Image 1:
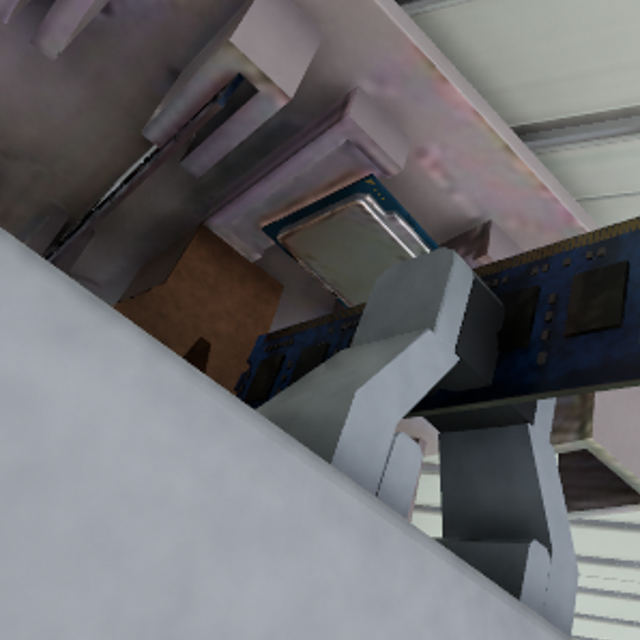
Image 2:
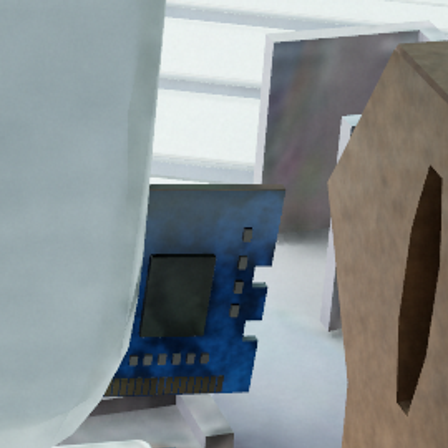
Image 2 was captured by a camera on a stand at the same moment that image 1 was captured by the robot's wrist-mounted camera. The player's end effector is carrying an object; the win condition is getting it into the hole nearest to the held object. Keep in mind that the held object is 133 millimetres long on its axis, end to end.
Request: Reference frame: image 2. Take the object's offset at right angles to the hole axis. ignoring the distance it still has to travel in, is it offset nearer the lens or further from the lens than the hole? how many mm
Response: further from the lens, 3.9 mm
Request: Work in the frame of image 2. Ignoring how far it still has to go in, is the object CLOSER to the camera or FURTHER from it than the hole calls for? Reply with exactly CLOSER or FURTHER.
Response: FURTHER
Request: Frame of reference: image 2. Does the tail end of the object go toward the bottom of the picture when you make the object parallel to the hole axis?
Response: yes
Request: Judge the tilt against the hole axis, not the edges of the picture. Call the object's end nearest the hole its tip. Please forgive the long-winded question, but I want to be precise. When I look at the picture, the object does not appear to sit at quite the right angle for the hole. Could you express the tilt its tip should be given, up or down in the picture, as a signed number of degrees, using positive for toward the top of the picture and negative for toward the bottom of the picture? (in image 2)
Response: +6°
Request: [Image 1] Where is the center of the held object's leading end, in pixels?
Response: (237, 388)
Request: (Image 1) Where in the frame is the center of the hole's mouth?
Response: (180, 395)
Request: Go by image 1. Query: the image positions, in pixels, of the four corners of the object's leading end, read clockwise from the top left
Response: (258, 336), (261, 339), (214, 444), (210, 441)
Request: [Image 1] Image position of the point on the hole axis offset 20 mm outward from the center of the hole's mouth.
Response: (223, 376)
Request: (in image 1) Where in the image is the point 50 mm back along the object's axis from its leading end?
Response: (391, 351)
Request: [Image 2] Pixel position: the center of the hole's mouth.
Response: (418, 294)
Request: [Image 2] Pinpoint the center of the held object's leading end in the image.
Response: (265, 291)
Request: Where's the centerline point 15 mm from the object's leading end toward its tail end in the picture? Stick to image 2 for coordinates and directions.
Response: (152, 293)
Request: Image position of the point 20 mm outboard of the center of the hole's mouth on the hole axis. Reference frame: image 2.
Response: (274, 312)
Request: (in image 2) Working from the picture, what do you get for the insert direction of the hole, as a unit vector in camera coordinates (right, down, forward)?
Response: [0.93, -0.13, 0.34]
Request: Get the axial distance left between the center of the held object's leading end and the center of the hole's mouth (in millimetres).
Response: 19.5 mm
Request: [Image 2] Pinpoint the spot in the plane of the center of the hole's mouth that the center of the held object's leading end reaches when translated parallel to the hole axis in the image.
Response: (403, 274)
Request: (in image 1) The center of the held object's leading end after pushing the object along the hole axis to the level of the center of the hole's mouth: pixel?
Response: (194, 405)
